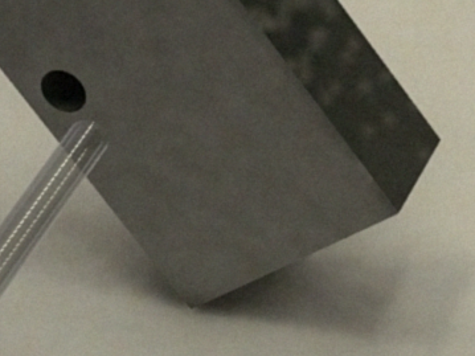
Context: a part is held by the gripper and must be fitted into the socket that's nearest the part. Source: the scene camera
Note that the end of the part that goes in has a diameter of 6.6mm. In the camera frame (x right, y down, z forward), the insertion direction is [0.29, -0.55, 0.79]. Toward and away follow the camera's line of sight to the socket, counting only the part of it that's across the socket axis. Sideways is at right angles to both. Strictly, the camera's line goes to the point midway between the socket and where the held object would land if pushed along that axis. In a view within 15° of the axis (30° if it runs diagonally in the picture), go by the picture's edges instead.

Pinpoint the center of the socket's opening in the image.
(63, 91)

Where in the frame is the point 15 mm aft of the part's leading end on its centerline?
(53, 187)

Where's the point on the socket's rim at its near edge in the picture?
(74, 76)

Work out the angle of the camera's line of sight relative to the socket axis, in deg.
41

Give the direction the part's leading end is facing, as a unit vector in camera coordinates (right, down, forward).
[0.27, -0.55, 0.79]

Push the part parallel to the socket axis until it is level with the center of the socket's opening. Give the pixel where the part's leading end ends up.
(108, 112)

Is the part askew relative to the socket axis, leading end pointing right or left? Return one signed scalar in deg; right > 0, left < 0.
-1

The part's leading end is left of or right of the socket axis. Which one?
Right

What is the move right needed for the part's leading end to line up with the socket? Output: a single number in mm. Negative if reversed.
-7.9
